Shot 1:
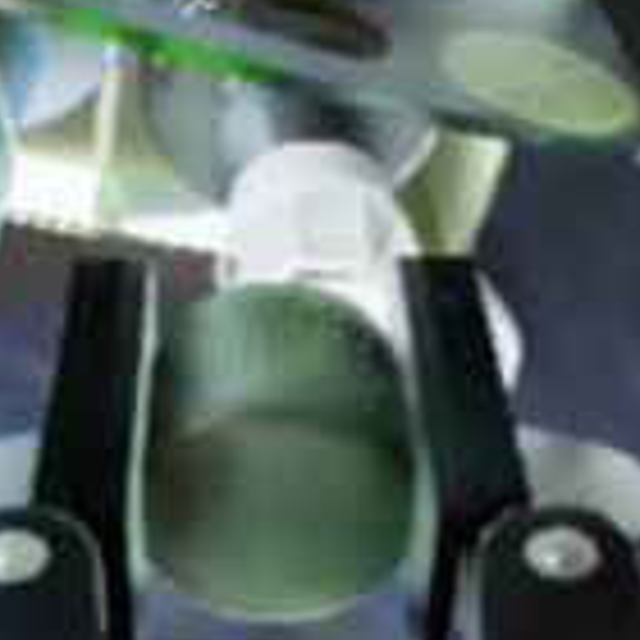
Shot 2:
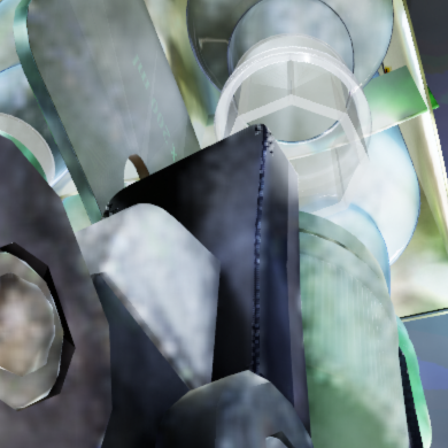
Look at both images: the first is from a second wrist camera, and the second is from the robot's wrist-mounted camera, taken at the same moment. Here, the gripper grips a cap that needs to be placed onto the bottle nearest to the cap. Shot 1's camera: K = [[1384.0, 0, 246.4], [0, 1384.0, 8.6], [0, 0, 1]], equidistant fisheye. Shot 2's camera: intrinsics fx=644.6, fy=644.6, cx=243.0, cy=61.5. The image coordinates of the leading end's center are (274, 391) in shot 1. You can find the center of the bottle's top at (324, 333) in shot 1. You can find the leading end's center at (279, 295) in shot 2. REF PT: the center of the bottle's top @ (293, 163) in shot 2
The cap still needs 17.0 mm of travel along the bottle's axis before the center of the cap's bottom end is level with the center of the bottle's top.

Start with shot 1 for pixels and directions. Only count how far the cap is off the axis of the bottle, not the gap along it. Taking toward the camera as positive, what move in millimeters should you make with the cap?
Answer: -5.9 mm

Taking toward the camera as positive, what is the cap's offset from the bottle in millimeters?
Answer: 5.9 mm

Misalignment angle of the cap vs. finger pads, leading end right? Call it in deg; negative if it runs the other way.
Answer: 0

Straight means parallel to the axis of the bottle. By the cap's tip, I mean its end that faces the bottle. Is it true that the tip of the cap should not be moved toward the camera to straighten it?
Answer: No

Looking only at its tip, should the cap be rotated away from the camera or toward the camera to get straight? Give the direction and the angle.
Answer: Toward the camera, 4°
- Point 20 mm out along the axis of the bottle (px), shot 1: (335, 452)
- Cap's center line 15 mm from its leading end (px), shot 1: (277, 486)
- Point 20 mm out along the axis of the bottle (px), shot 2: (296, 256)
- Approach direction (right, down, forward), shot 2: [0.05, -0.36, 0.93]
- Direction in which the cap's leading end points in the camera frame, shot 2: [0.11, -0.39, 0.91]
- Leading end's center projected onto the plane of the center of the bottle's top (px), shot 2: (279, 211)
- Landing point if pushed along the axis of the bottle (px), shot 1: (270, 293)

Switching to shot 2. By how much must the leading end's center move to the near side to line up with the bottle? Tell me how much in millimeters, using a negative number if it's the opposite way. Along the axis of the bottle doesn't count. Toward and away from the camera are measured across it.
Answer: +7.8
